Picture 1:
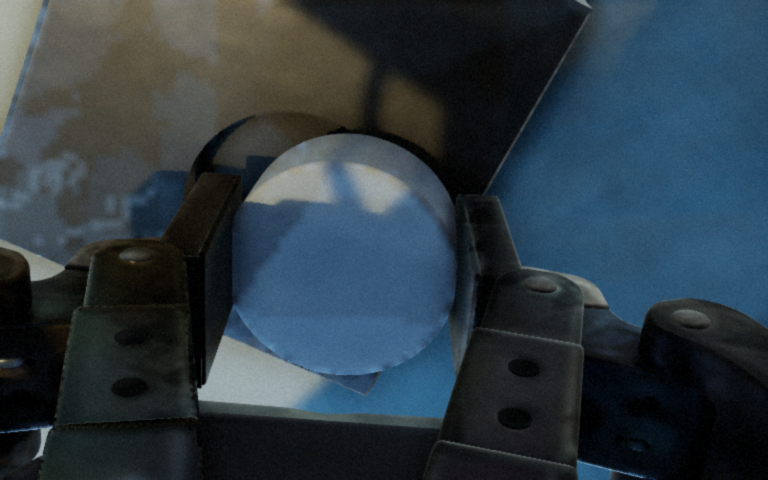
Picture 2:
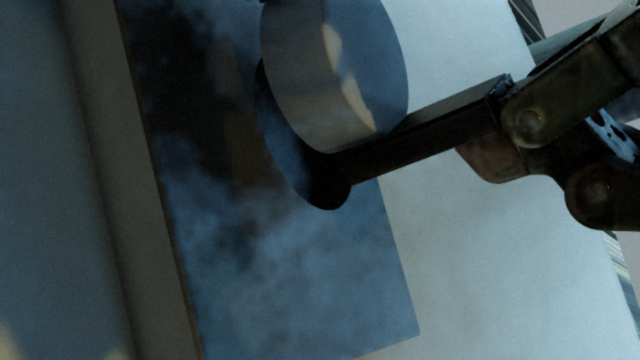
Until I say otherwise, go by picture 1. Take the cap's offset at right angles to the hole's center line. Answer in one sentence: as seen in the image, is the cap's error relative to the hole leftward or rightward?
Its error is rightward.

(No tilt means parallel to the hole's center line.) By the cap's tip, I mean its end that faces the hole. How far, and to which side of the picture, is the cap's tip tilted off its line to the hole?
4° to the right
